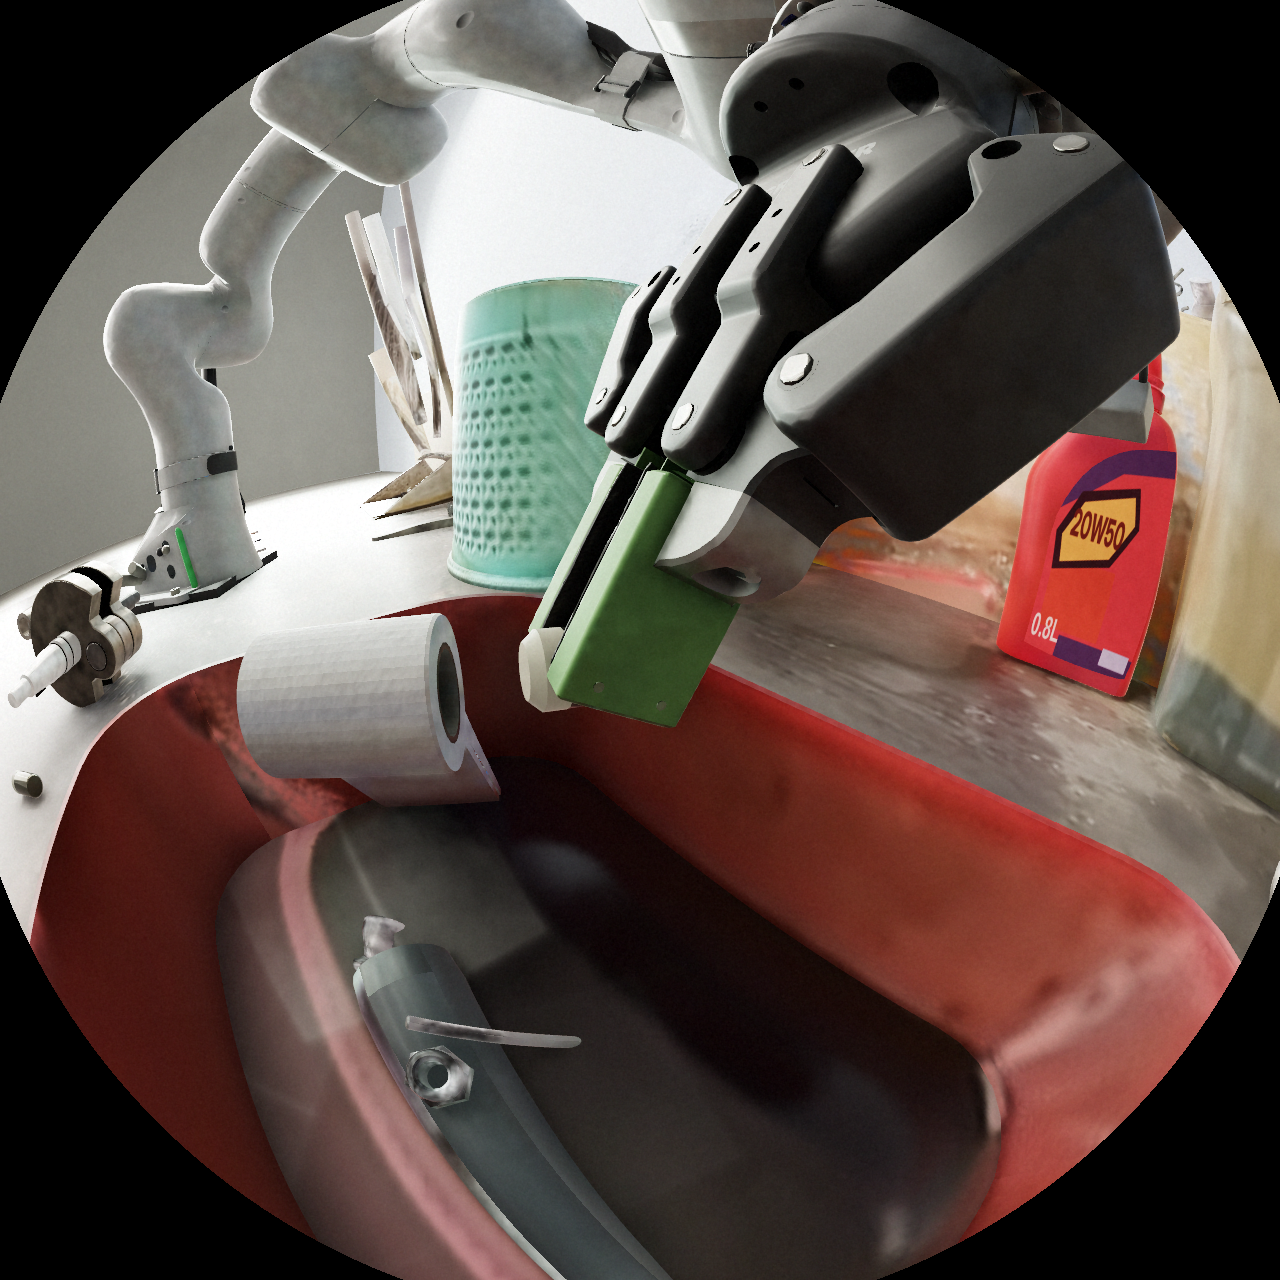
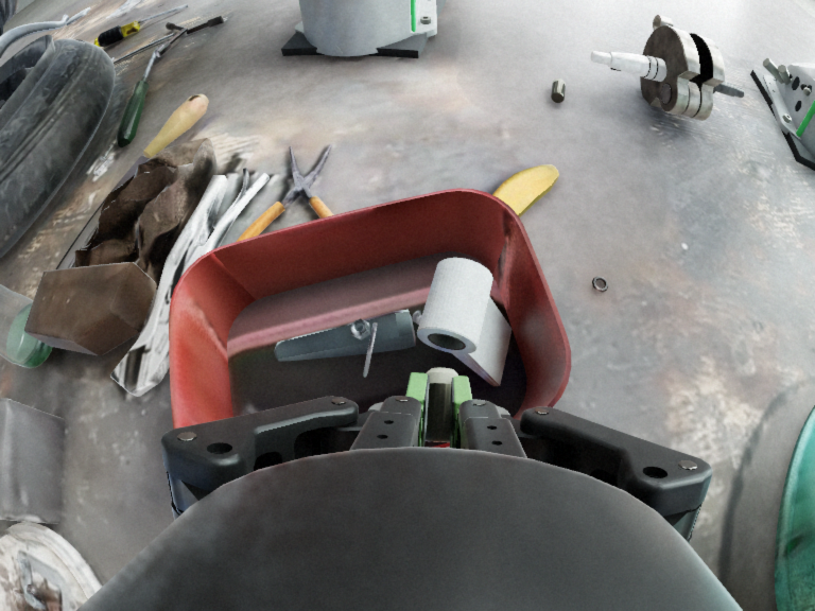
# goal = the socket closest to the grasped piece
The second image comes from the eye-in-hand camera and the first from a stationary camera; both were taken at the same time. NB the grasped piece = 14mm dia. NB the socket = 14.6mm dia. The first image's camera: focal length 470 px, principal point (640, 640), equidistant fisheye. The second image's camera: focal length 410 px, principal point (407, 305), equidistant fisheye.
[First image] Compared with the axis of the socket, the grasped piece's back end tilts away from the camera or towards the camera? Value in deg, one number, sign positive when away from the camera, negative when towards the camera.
13

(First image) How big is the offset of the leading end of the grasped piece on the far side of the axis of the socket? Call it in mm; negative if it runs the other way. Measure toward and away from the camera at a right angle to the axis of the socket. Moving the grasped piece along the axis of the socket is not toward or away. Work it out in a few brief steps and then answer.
The first image: leading end at (524, 671), socket at (449, 692)
The second image: leading end at (442, 370), socket at (446, 342)
Let g be the gap along the axis, d the offset away from the first image's camera, and s the offset downward in the first image
s ≈ -2.4 mm
In the first image it looks 12.8 mm out along the axis: 0.98 g + 0.22 d = 12.8
In the second image it looks 1.5 mm across the axis (right is positive): 0.9 d - 0.44 s = 1.5
Solving: g = 13.0 mm, d = 0.5 mm
Final answer: 0.5
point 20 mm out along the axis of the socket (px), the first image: (566, 682)
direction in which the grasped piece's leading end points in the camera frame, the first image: [-0.91, 0.08, -0.41]
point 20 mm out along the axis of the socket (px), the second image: (434, 385)
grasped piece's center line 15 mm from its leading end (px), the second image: (440, 405)
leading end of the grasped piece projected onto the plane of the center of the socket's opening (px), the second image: (450, 341)
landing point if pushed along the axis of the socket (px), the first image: (448, 678)

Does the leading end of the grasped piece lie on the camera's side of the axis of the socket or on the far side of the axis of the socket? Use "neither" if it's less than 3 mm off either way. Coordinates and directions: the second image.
neither

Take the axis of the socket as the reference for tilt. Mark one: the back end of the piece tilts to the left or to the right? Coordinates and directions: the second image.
right
